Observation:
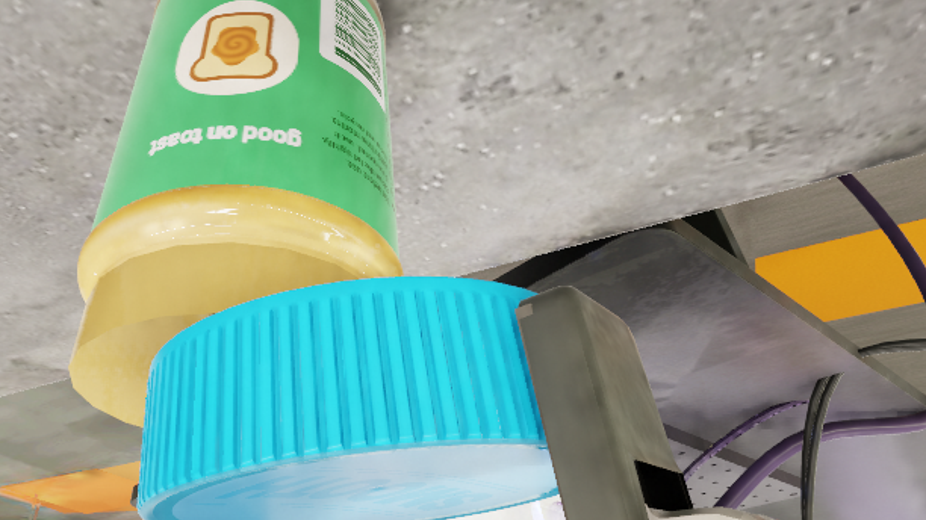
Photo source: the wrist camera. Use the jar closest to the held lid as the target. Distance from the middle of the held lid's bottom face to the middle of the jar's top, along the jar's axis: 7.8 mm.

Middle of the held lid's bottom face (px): [366, 370]

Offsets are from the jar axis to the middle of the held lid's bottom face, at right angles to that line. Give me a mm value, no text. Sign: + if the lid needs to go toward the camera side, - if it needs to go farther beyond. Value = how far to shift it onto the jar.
-28.5

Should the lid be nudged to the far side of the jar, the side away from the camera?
Yes

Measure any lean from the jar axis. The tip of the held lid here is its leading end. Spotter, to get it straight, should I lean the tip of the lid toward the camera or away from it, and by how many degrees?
Away from the camera, 5°

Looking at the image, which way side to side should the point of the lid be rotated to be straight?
Right

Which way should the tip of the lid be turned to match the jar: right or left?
Right
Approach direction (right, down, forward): [-0.02, -0.78, 0.63]
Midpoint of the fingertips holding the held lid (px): [360, 341]
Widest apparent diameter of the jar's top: 322 px
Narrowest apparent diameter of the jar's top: 127 px
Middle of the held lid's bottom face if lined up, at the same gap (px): [232, 426]
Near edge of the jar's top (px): [225, 312]
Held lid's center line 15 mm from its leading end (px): [376, 462]
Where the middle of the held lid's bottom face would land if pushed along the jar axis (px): [365, 329]
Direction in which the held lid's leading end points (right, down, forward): [-0.10, -0.83, 0.55]
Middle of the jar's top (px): [236, 389]
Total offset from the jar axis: 0.0375 m
